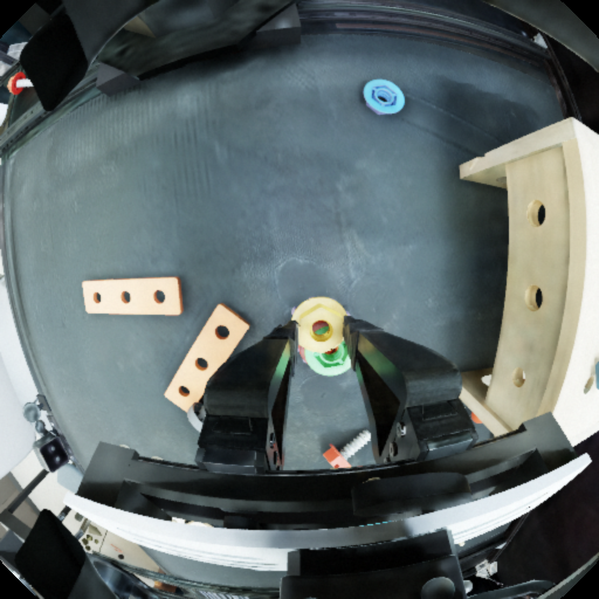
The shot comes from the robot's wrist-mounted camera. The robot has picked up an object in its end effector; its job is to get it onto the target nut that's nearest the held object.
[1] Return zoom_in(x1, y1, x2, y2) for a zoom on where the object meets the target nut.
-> zoom_in(220, 230, 410, 420)
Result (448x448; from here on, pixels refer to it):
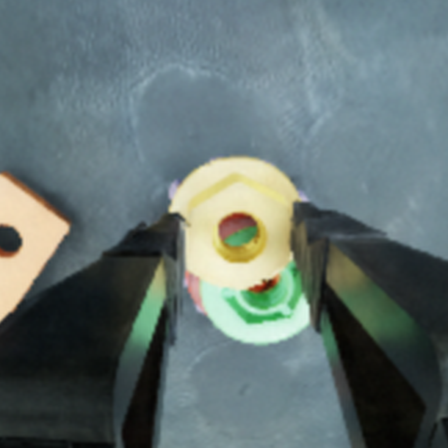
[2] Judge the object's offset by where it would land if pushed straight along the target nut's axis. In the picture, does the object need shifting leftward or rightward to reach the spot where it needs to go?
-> It needs shifting rightward.
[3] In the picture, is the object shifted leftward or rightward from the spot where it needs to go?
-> It's shifted leftward.
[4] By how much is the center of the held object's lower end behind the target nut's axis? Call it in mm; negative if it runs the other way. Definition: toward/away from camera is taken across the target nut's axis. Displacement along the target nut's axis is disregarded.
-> -21
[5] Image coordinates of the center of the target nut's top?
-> (264, 287)
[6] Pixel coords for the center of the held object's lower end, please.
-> (236, 222)
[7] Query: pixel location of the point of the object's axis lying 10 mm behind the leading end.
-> (238, 234)
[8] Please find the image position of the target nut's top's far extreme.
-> (280, 342)
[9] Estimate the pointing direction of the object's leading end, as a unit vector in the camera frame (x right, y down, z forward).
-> [0.01, -0.19, 0.98]
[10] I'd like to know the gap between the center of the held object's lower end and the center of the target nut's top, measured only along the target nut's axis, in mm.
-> 4 mm
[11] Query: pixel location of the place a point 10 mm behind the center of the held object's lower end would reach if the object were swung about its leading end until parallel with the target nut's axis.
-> (239, 234)
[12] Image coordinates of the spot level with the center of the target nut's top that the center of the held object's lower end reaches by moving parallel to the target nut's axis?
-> (235, 218)
